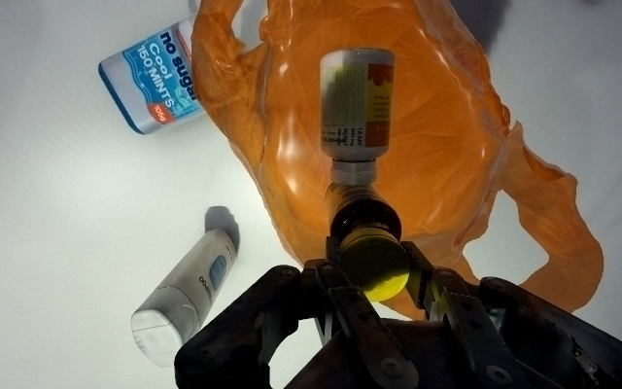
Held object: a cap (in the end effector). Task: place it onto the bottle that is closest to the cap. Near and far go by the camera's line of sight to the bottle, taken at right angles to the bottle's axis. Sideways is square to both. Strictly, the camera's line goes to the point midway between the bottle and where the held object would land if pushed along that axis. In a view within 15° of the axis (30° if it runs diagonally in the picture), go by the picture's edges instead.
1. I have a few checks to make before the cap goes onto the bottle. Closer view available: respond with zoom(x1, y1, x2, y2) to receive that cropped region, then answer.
zoom(300, 190, 420, 310)
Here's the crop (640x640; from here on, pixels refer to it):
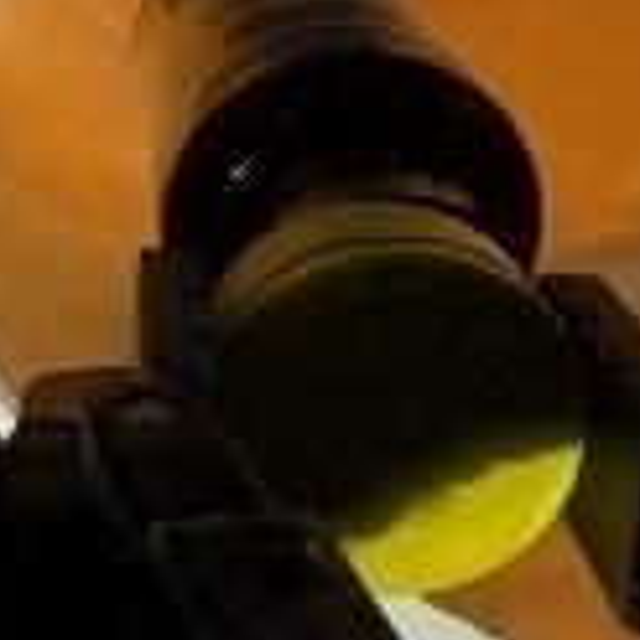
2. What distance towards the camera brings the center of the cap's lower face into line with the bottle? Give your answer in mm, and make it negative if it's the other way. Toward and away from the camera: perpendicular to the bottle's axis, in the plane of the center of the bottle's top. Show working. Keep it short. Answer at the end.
Leading end at (368, 366), bottle at (393, 325)
Gap along the axis ≈ 3.8 mm
Pushed straight on, it lands at (361, 348)
Its miss has a component of 11.2 px further from the camera
Scale that way ≈ 7.65 px/mm
Offset = 11.2 / 7.65 = 1.5 mm
Answer: 1.5
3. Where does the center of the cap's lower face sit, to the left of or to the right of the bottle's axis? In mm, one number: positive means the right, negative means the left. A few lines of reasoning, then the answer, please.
Leading end at (368, 366), bottle at (393, 325)
Gap along the axis ≈ 3.8 mm
Pushed straight on, it lands at (361, 348)
Its miss has a component of 38.4 px to the left
Scale that way ≈ 8.82 px/mm
Offset = 38.4 / 8.82 = 4.4 mm
Answer: -4.4
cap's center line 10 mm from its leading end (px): (386, 412)
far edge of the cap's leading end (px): (428, 509)
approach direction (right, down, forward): [0.01, -0.30, 0.95]
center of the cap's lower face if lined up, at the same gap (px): (401, 342)
